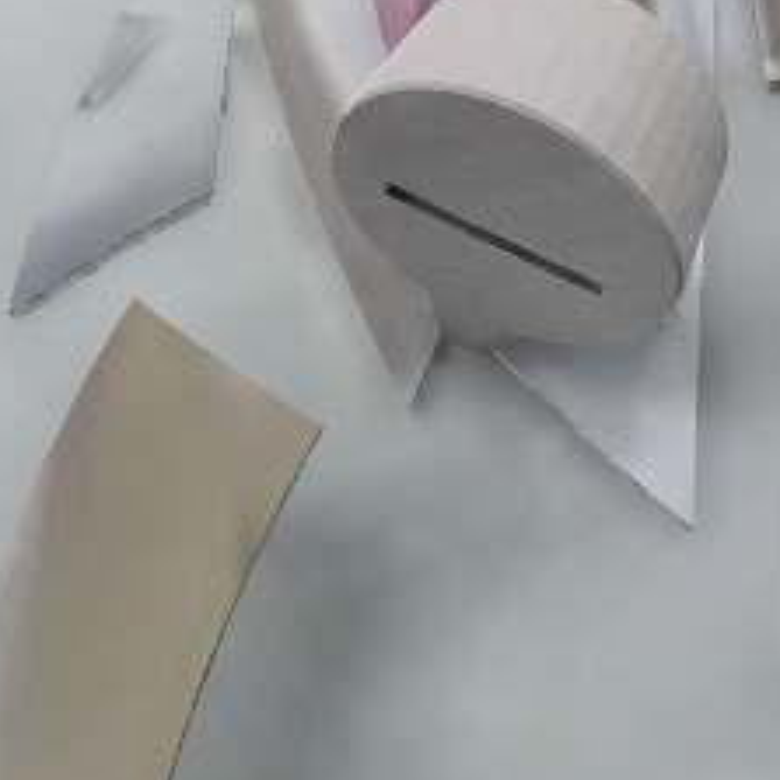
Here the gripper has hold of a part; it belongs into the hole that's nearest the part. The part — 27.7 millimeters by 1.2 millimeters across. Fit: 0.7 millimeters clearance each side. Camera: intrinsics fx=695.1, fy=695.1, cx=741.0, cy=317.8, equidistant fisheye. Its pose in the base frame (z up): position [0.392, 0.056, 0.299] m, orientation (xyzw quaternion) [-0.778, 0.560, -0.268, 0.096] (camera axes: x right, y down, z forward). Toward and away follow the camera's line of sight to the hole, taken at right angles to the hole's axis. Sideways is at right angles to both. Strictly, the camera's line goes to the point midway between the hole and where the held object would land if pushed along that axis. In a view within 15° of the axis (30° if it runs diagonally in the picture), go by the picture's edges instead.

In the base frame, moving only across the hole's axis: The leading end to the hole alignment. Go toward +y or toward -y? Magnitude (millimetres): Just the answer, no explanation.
-y, 20.2 mm

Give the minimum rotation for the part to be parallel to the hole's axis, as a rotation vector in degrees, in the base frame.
[0, 4, 4]

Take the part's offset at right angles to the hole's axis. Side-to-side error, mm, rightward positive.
-20.0 mm

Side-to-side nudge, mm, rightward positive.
20.0 mm

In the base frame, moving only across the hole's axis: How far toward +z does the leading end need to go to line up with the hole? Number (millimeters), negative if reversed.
-3.7

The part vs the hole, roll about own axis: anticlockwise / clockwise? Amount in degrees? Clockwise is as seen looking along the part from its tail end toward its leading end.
Anticlockwise, 5 degrees

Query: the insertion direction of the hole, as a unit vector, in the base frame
[1.00, 0.00, 0.00]

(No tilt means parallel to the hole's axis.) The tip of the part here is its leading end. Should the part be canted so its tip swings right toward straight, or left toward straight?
Left

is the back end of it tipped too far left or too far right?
left

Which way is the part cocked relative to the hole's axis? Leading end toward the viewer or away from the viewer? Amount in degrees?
Toward, 5 degrees

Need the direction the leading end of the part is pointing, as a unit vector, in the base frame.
[1.00, -0.06, 0.07]
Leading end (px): (223, 355)
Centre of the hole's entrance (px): (493, 239)
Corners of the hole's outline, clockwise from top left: (386, 181), (607, 287), (600, 296), (385, 193)
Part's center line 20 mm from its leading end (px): (136, 527)
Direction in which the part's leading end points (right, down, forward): [0.31, -0.82, 0.48]
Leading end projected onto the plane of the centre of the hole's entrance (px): (344, 164)
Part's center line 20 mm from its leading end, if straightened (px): (139, 531)
